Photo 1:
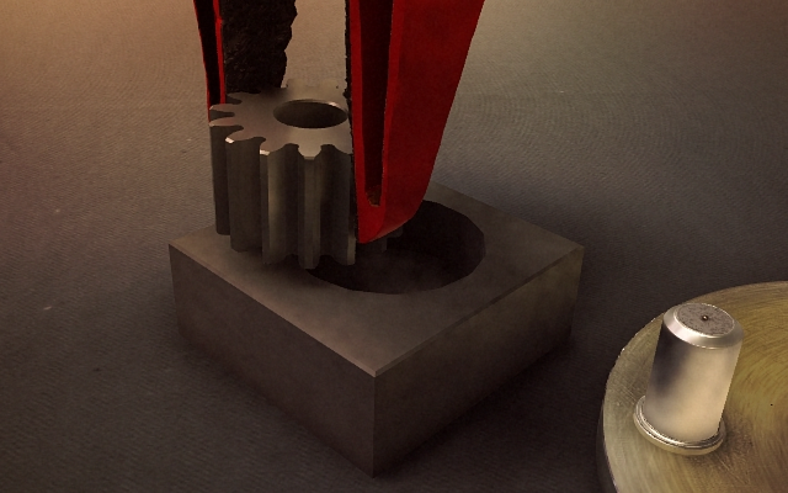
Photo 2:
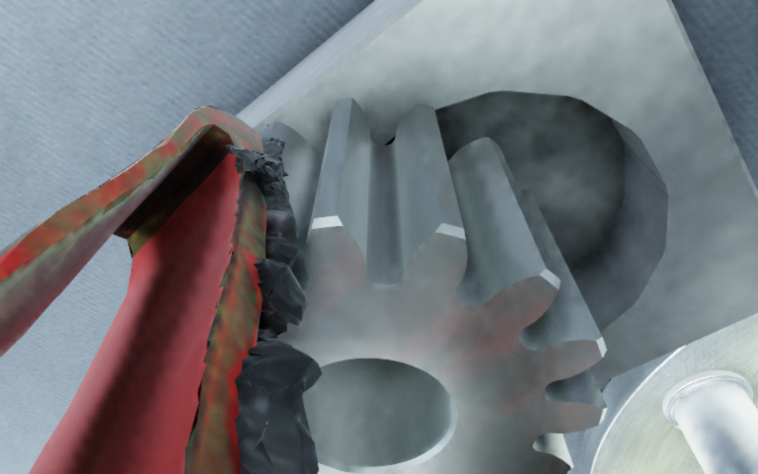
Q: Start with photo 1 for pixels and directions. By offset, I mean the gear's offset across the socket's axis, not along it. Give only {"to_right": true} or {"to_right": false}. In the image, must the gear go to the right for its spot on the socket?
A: {"to_right": true}

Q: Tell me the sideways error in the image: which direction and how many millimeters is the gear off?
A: Left, 18 mm

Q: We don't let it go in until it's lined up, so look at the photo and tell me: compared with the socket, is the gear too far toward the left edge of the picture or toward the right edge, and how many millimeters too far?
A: Toward the left edge, 18 mm
